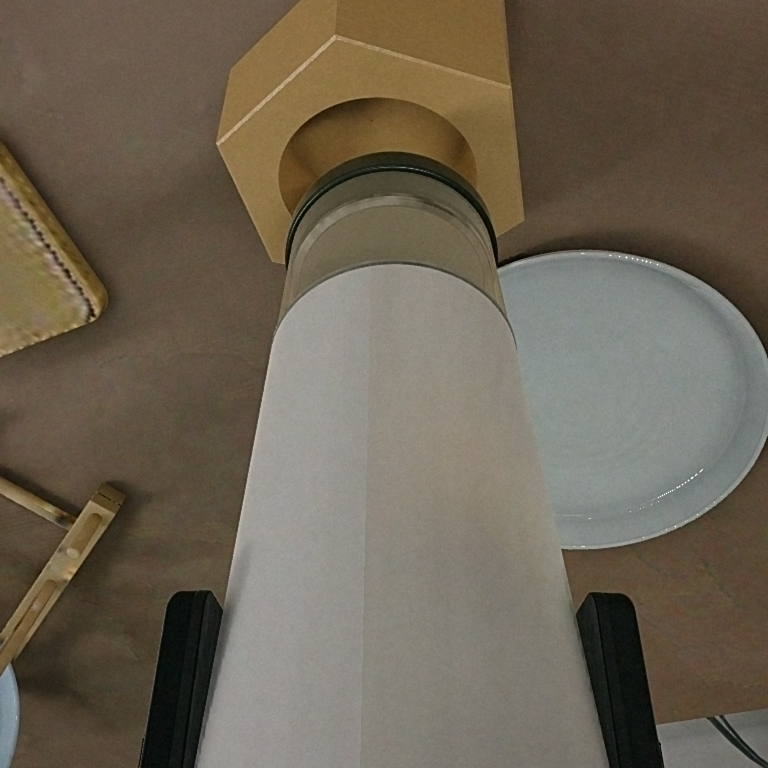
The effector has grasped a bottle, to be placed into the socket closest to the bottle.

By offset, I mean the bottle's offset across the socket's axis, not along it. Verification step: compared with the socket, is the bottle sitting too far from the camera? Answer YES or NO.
NO

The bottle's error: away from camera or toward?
Toward the camera.

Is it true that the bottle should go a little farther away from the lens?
Yes

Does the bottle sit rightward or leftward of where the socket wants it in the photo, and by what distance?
Rightward, 4 mm

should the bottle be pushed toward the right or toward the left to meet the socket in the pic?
toward the left

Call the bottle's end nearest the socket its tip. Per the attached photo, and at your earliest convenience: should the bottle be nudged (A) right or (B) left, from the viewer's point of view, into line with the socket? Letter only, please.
B

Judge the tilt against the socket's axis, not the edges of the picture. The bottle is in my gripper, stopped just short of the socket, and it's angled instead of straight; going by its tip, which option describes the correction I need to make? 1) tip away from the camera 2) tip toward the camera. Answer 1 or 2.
2

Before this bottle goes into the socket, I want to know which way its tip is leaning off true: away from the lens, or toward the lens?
Away from the lens

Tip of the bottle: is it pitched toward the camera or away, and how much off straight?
Away, 15°
